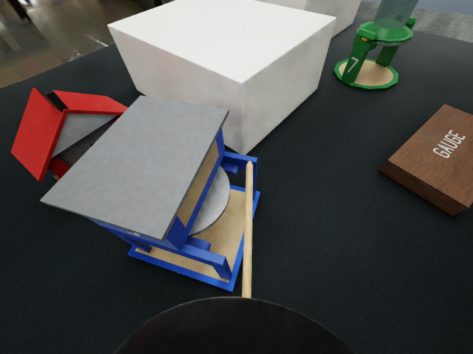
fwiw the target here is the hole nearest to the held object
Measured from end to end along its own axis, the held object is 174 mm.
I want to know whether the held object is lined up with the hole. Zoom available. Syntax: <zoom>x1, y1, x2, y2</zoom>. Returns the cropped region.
<zoom>200, 120, 300, 220</zoom>
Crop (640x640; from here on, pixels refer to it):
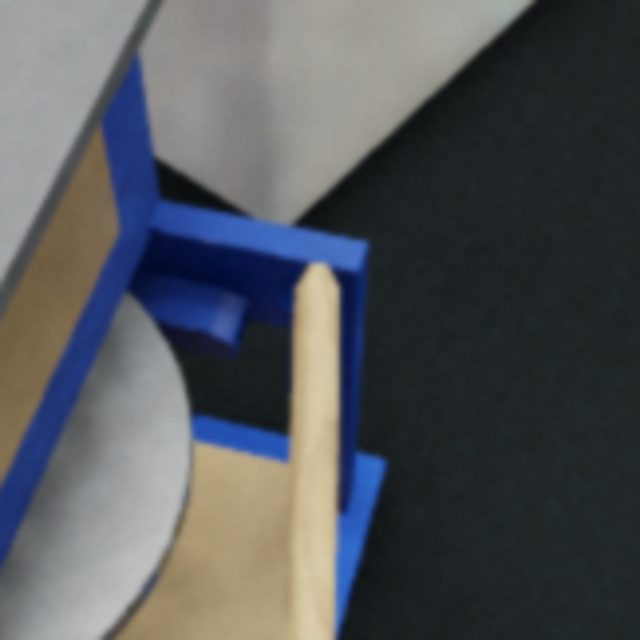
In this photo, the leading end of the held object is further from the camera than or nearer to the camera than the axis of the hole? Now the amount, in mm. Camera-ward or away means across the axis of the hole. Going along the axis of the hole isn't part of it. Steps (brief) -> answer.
Leading end at (318, 266), hole at (303, 297)
Gap along the axis ≈ 5.2 mm
Pushed straight in, it lands at (325, 244)
Its miss has a component of 56.6 px nearer to the camera
Scale that way ≈ 3.15 px/mm
Offset = 56.6 / 3.15 = 18.0 mm
Answer: 18.0 mm nearer
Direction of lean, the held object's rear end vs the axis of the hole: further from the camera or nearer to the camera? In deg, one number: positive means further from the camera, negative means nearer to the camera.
4
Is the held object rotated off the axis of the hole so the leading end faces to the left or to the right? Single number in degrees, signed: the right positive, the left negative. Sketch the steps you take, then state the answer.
Leading end at (318, 266)
50 mm back along its center line: (312, 524)
If it were straight, that would be at (237, 499)
The difference has a component of 79.3 px to the right
At about 6.15 px/mm, that's 79.3 / 6.15 = 12.9 mm
Its rear end leans asin(12.9 / 50) = 15° that way, so its leading end points to the left
Answer: -15
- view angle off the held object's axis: 58°
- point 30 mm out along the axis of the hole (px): (260, 422)
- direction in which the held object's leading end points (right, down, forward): [0.05, -0.89, 0.45]
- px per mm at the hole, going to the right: 5.1
